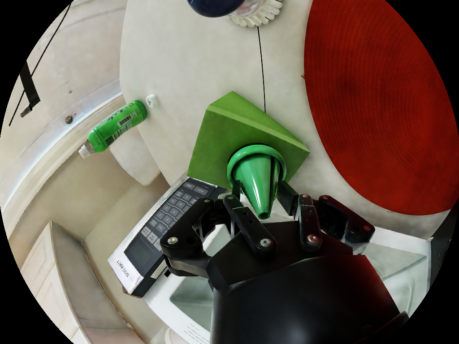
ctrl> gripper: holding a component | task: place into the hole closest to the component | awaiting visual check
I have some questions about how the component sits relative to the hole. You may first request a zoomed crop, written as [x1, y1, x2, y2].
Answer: [180, 100, 330, 250]
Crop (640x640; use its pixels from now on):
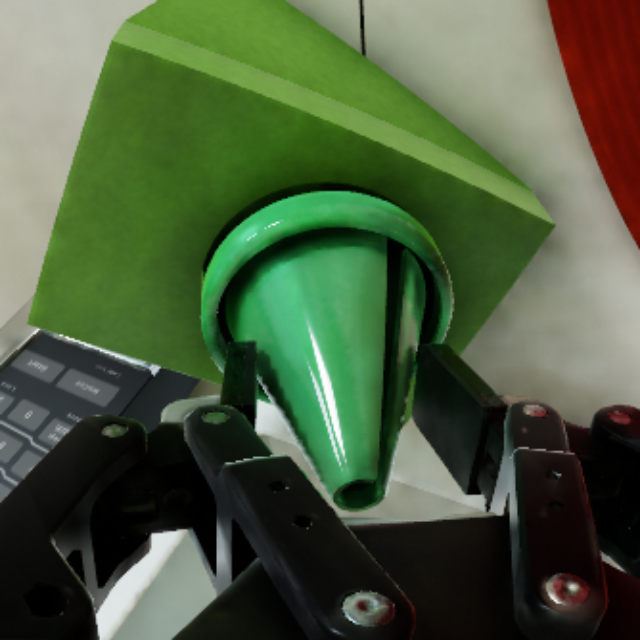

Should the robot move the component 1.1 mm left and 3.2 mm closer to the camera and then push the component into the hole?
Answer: No. That move goes the wrong way. Move the component 1.1 mm left and 3.2 mm farther from the camera. Then slide it straight in.
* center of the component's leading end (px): (325, 300)
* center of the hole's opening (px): (319, 288)
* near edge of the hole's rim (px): (302, 184)
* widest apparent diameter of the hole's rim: 236 px
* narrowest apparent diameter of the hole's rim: 191 px
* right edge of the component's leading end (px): (445, 281)
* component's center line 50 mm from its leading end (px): (348, 429)
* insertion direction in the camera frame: [0.04, -0.61, 0.79]
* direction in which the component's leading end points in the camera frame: [0.02, -0.59, 0.80]
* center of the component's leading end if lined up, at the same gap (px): (323, 310)
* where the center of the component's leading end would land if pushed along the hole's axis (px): (322, 279)
